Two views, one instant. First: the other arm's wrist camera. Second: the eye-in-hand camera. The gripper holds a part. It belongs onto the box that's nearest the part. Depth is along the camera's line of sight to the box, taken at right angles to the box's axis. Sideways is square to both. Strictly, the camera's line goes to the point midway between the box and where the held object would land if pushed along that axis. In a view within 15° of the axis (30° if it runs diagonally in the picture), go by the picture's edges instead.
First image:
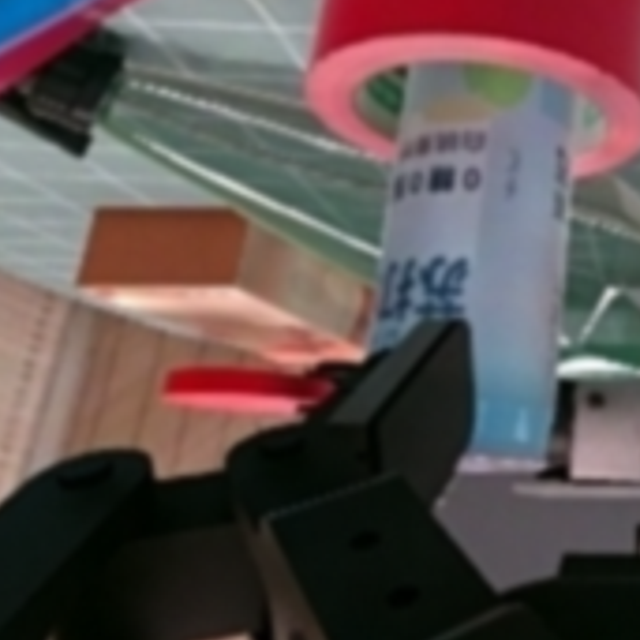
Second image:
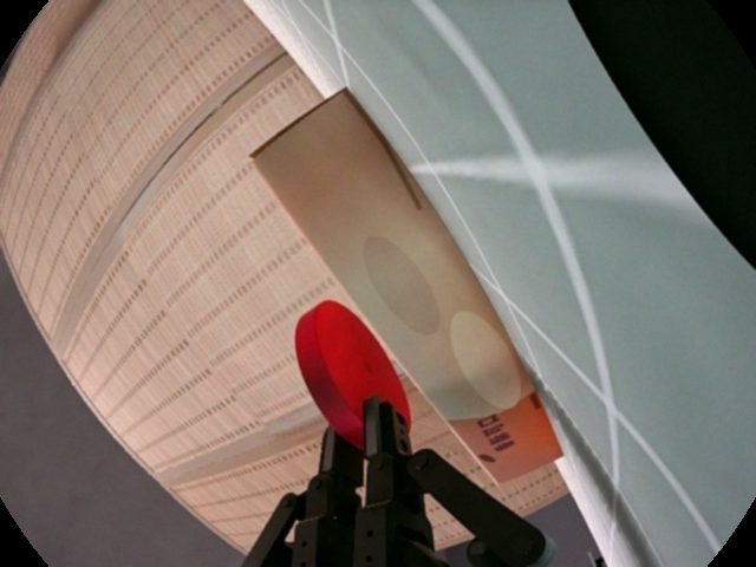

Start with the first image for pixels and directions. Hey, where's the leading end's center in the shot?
(253, 380)

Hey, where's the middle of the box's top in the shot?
(258, 332)

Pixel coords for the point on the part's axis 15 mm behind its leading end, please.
(248, 403)

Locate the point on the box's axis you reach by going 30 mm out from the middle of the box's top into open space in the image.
(248, 379)

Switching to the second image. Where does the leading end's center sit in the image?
(368, 368)

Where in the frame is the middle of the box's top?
(403, 335)

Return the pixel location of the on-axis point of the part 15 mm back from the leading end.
(349, 379)

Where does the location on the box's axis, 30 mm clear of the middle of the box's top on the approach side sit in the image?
(360, 360)

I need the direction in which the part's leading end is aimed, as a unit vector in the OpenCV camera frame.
[0.82, -0.54, -0.18]

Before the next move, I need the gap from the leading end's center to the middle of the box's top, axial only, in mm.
29.1 mm

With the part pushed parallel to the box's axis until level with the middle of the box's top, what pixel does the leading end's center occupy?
(410, 344)

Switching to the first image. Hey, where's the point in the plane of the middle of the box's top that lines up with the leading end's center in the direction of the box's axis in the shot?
(262, 334)

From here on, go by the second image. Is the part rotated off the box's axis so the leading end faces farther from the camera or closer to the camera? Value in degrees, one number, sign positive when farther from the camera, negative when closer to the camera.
0

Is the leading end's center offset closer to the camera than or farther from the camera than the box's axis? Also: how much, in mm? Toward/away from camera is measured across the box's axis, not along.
Hard to tell from this view: probably between 1.0 mm farther and 15.0 mm farther. A closer look or another angle would help.

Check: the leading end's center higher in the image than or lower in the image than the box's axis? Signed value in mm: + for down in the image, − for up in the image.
6.2

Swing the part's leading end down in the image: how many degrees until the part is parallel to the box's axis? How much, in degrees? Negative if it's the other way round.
0

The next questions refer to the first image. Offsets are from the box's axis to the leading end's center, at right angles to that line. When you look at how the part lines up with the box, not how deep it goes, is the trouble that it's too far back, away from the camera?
Yes
